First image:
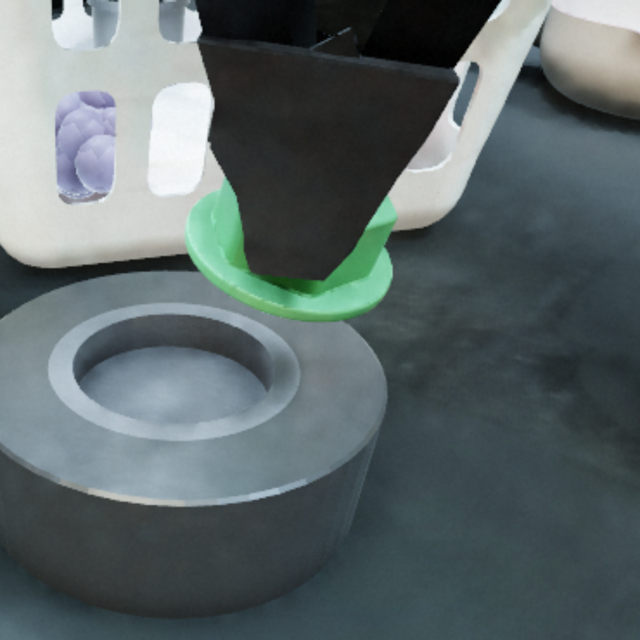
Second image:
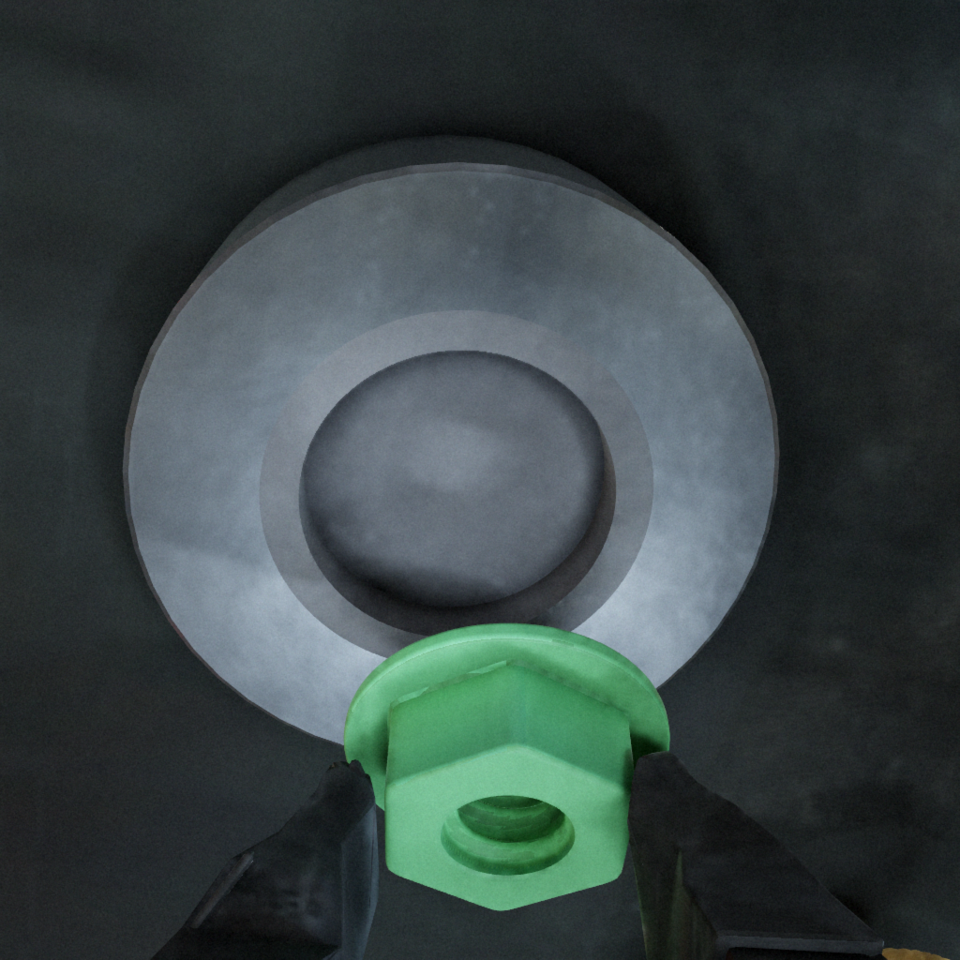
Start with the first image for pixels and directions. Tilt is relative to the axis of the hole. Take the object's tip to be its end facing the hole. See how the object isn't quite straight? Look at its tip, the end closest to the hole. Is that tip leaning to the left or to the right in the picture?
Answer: Left
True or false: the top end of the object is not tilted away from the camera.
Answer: True
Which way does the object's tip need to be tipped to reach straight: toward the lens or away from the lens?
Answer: Toward the lens, by 8°.
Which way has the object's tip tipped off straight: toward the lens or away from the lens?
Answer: Away from the lens, by 8°.
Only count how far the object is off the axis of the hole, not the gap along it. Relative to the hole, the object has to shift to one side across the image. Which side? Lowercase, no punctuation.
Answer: left
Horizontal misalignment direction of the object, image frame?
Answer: right
